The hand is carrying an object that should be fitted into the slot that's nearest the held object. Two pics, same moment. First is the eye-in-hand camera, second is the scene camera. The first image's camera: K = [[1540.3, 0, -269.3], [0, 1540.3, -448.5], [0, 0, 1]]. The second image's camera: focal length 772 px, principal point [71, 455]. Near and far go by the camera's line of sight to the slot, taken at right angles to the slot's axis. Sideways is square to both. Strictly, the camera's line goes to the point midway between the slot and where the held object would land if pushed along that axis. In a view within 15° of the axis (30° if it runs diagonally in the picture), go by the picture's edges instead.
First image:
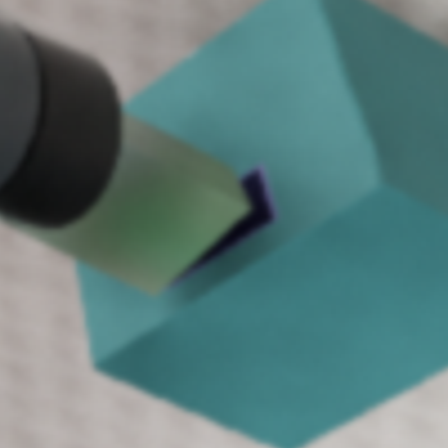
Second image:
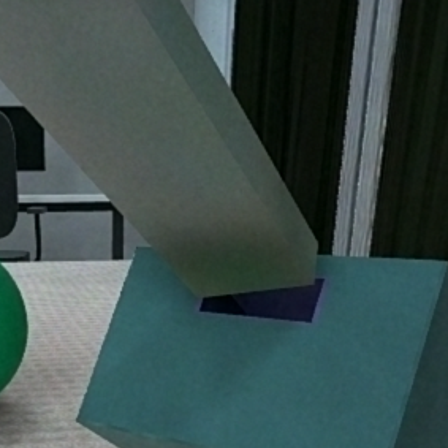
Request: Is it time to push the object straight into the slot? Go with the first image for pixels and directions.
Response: No. Turn the object 11° clockwise, as seen from its rear end. Shift the object 1.8 mm up in the image and 1.6 mm away from the camera. Then push it straight in.
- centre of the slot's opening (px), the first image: [213, 227]
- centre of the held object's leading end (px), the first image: [194, 232]
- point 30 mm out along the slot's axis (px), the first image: [64, 155]
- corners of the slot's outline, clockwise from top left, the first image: [157, 235], [258, 168], [273, 219], [168, 286]
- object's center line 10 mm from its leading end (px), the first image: [145, 208]
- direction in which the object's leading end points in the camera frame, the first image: [0.82, 0.49, 0.29]
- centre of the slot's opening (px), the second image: [259, 295]
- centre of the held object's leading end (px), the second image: [255, 271]
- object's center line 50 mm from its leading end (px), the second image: [120, 85]
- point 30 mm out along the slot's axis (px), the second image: [193, 205]
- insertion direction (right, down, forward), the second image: [0.53, 0.29, 0.80]
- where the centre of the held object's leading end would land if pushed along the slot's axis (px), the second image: [264, 283]
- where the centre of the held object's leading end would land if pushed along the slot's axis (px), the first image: [215, 243]
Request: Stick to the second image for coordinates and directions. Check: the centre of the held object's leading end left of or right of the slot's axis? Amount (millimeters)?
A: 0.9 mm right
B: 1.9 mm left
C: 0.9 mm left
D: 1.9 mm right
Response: D
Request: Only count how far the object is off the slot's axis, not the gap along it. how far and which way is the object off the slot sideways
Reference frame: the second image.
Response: 1.9 mm right
